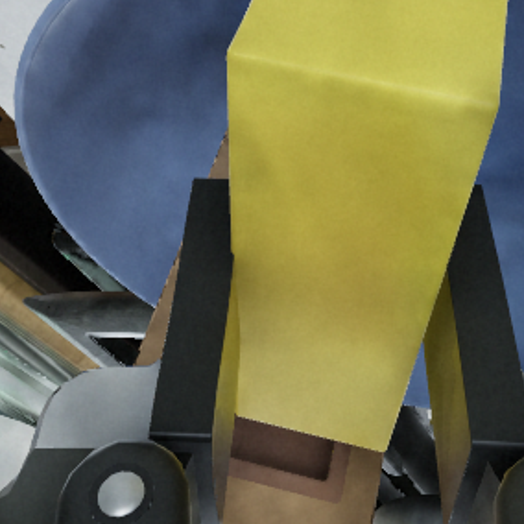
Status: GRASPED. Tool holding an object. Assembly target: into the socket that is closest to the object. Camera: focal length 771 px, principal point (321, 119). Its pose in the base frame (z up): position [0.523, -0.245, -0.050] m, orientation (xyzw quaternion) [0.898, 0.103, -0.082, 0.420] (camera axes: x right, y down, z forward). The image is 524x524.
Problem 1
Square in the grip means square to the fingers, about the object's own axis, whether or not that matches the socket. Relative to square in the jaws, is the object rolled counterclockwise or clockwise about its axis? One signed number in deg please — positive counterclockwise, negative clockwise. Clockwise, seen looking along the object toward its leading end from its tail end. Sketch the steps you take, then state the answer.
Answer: Across its leading end, its midline runs from (255, 347) to (397, 381)
Square in the fingers, that would run from (252, 361) to (398, 367)
So it's rolled about 12° clockwise
=> -12
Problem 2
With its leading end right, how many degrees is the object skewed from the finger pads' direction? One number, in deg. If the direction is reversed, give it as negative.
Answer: -2
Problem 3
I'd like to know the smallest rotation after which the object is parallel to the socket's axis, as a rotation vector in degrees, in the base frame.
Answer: [5, 0, -1]
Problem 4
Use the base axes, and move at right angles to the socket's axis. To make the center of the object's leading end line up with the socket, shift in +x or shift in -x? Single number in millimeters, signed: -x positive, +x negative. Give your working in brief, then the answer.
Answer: Move right ≈ -9.7 mm, along [0.98, 0.06, -0.17]
Move away from the camera ≈ -1.1 mm, along [-0.16, -0.01, -0.99]
x: -9.7 × 0.98 + -1.1 × -0.16 = -9.3 mm
=> 9.3
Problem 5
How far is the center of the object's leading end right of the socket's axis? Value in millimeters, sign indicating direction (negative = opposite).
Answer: 9.7
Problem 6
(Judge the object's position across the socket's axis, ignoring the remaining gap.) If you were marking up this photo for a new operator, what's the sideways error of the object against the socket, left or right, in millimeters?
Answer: Right, 9.7 mm
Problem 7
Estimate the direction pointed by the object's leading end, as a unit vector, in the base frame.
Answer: [0.07, -0.99, 0.08]
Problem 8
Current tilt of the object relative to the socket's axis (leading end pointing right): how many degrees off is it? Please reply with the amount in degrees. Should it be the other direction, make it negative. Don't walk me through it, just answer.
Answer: 0
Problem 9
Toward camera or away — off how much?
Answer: 1.1 mm away from the camera.
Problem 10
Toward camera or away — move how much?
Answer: 1.1 mm toward the camera.
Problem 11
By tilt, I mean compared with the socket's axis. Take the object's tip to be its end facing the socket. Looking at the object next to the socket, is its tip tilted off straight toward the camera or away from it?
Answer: Its tip is tilted off toward the camera.
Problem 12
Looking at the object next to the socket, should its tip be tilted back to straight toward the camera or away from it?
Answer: Its tip should be tilted back away from the camera.
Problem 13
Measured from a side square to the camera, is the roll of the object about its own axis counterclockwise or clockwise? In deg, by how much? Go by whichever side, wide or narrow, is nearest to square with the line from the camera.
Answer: Clockwise, 4 degrees
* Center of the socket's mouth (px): (270, 386)
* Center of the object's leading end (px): (325, 364)
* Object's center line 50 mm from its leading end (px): (353, 185)
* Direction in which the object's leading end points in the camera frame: [-0.07, 0.70, 0.71]
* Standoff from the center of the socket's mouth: 9.7 mm
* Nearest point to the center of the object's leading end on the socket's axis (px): (270, 365)
